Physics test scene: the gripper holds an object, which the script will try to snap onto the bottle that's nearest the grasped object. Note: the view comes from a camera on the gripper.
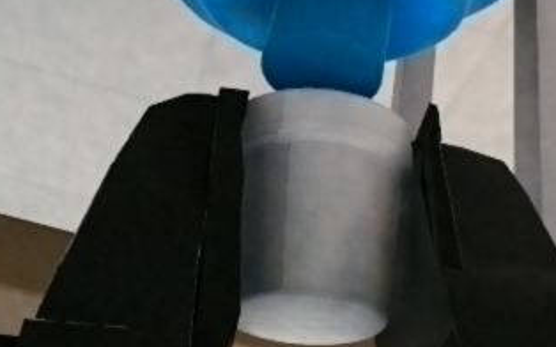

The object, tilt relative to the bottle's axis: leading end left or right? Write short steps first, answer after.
Leading end at (317, 137)
20 mm back along its center line: (307, 288)
If it were straight, that would be at (291, 278)
The difference has a component of 17.7 px right
At about 8.67 px/mm, that's 17.7 / 8.67 = 2.0 mm
Its tail end leans asin(2.0 / 20) = 6° that way, so its leading end points left
Answer: left

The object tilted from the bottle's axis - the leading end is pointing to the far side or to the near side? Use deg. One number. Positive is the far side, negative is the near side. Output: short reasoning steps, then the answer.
Leading end at (317, 137)
20 mm back along its center line: (307, 288)
If it were straight, that would be at (291, 278)
The difference has a component of 8.1 px to the far side
At about 3.91 px/mm, that's 8.1 / 3.91 = 2.1 mm
Its tail end leans asin(2.1 / 20) = 6° that way, so its leading end points to the near side
Answer: -6

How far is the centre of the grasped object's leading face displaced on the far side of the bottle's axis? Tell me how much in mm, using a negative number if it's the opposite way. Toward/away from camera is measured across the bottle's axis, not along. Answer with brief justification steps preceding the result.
Leading end at (317, 137), bottle at (320, 74)
Gap along the axis ≈ 3.5 mm
Pushed straight on, it lands at (320, 116)
Its miss has a component of 40.7 px to the far side
Scale that way ≈ 4.82 px/mm
Offset = 40.7 / 4.82 = 8.4 mm
Answer: 8.4

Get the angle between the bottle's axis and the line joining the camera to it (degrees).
50°

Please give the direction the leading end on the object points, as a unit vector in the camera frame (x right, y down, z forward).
[0.05, -0.83, 0.56]

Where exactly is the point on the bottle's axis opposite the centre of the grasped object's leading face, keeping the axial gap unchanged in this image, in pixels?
(316, 96)
